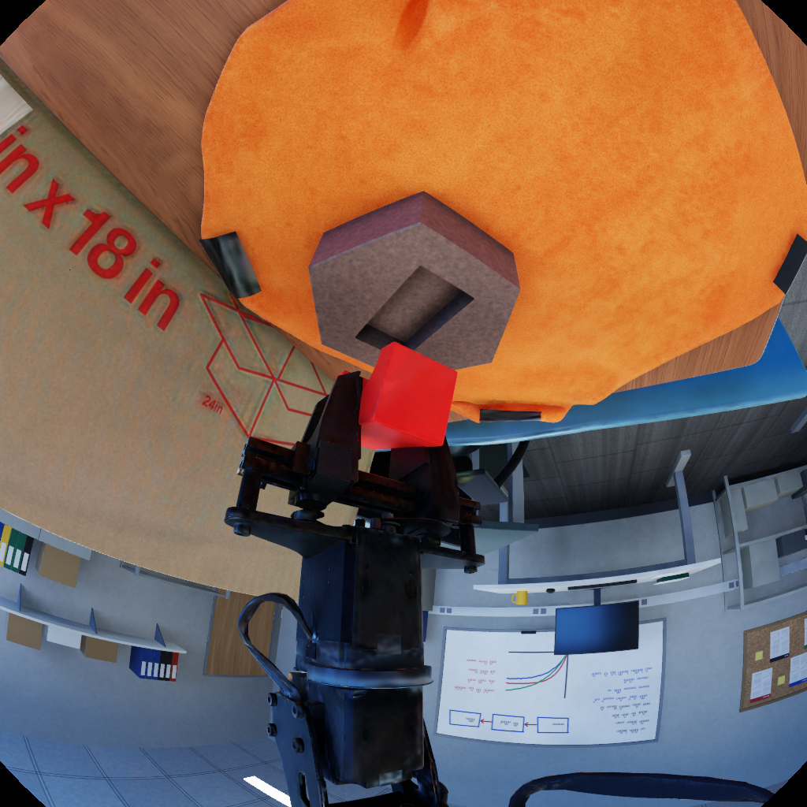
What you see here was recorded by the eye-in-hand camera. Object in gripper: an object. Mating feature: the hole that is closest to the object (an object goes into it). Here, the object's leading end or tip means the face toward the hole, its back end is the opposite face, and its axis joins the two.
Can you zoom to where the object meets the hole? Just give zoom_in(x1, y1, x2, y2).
zoom_in(260, 230, 520, 490)
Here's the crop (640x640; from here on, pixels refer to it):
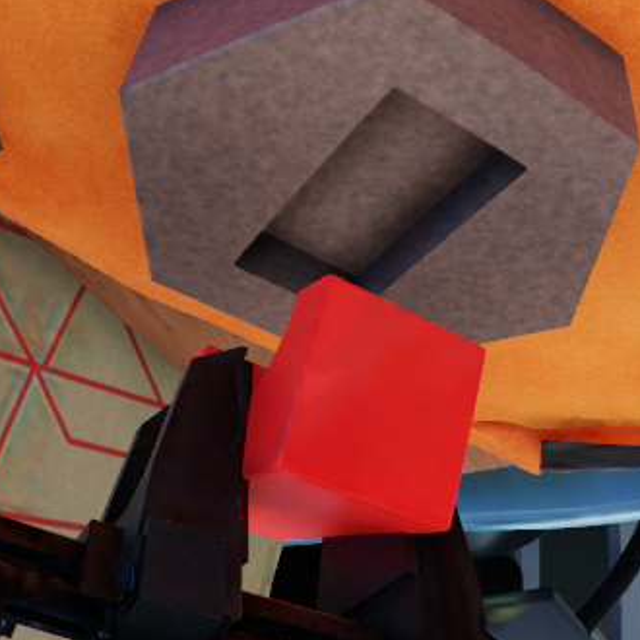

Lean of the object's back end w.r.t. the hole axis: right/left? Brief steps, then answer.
Leading end at (321,350)
20 mm back along its center line: (292,459)
If it were straight, that would be at (307,451)
The difference has a component of 14.8 px left
At about 6.08 px/mm, that's 14.8 / 6.08 = 2.4 mm
Its back end leans asin(2.4 / 20) = 7° that way, so its leading end points right
Answer: left

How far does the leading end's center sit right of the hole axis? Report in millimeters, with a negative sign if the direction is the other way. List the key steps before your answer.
Leading end at (321,350), hole at (369,218)
Gap along the axis ≈ 31.1 mm
Pushed straight in, it lands at (339,221)
Its miss has a component of 29.4 px left
Scale that way ≈ 5.19 px/mm
Offset = 29.4 / 5.19 = 5.7 mm
Answer: -5.7

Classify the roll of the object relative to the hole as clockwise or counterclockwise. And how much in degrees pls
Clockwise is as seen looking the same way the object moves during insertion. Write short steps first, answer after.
Across its leading end, its midline runs from (247,318) to (389,380)
Matched to the hole, that would run from (247,318) to (389,380)
So it's rolled about 0°
Answer: 0°

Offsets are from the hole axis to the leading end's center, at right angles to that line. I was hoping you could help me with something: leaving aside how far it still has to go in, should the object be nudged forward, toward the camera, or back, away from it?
forward

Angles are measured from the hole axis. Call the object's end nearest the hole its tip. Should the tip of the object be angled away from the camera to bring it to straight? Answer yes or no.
yes

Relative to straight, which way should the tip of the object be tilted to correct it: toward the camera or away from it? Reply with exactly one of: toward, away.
away

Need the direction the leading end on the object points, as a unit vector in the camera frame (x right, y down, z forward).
[0.23, -0.93, 0.28]
